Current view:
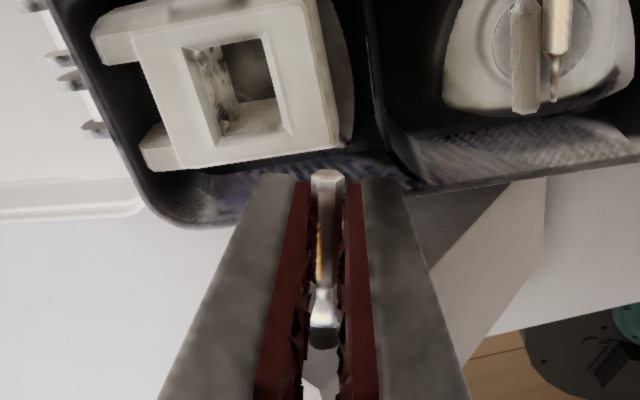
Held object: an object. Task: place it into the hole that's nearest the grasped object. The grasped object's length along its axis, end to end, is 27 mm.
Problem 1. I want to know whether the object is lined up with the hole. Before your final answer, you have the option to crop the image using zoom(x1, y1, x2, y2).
zoom(160, 110, 430, 380)
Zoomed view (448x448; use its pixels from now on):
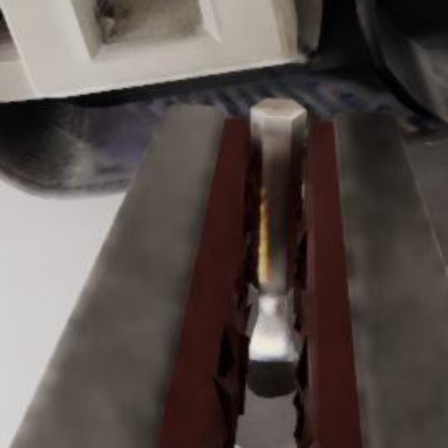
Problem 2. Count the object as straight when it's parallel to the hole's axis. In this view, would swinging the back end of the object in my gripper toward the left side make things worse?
No
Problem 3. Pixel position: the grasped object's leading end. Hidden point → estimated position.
(271, 358)
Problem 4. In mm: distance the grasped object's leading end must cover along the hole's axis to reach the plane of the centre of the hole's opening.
1.8 mm
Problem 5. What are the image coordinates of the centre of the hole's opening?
(275, 372)
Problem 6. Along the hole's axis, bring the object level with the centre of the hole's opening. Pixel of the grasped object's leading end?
(275, 371)
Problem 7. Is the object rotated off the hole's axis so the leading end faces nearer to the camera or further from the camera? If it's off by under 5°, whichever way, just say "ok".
ok
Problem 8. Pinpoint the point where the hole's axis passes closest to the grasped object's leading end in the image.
(271, 359)
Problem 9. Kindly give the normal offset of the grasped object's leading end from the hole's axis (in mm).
0.1 mm
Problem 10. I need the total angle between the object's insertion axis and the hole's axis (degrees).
14°
